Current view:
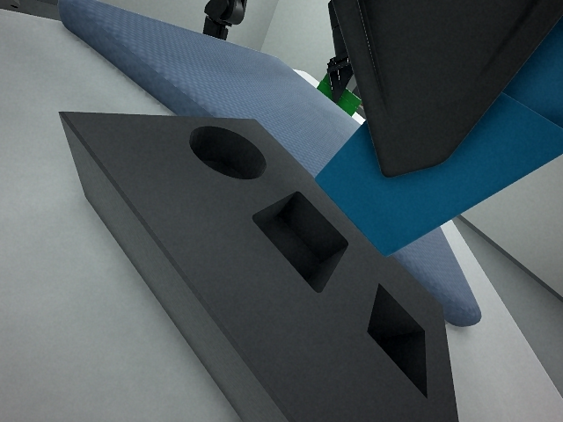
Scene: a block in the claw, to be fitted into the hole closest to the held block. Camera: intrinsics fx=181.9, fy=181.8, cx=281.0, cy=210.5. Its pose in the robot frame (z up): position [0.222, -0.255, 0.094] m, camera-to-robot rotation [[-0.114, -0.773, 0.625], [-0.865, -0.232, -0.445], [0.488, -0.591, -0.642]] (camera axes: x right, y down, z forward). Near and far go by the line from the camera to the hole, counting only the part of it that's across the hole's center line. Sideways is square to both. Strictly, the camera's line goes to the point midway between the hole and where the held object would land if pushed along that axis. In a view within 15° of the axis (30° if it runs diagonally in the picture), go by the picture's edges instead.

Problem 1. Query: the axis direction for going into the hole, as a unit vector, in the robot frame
[0.00, 0.00, -1.00]
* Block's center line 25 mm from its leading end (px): [426, 152]
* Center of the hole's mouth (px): [306, 231]
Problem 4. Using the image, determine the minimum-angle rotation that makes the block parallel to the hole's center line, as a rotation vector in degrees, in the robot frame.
[-3, -4, 0]
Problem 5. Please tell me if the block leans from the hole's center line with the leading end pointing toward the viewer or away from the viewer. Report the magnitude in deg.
5° toward
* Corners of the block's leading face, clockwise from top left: [311, 178], [345, 174], [399, 229], [385, 259]
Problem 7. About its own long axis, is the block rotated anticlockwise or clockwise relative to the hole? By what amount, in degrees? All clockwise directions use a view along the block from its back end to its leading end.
9° clockwise
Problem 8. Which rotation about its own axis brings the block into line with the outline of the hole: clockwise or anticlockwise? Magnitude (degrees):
9° anticlockwise
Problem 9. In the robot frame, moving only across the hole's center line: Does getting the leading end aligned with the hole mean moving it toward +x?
Yes
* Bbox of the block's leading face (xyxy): [311, 174, 399, 259]
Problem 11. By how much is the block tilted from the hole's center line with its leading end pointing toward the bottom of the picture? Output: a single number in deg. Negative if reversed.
+1
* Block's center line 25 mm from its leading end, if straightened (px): [427, 153]
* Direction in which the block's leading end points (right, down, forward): [-0.52, 0.63, 0.57]
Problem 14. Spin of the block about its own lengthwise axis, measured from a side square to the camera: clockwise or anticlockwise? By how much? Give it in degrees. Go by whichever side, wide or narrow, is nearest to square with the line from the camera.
3° clockwise
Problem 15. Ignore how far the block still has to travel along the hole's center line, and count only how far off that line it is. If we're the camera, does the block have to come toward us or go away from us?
toward us
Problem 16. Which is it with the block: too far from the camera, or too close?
Too far from the camera, 5.0 mm.
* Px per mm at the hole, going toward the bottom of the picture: 2.3
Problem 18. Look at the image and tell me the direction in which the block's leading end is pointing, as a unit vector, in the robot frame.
[-0.07, 0.05, -1.00]
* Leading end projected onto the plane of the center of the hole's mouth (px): [321, 237]
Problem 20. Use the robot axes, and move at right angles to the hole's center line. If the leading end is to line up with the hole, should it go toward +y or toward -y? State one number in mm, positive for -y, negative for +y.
-7.8
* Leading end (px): [360, 206]
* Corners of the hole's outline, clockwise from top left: [249, 216], [298, 190], [349, 243], [319, 296]
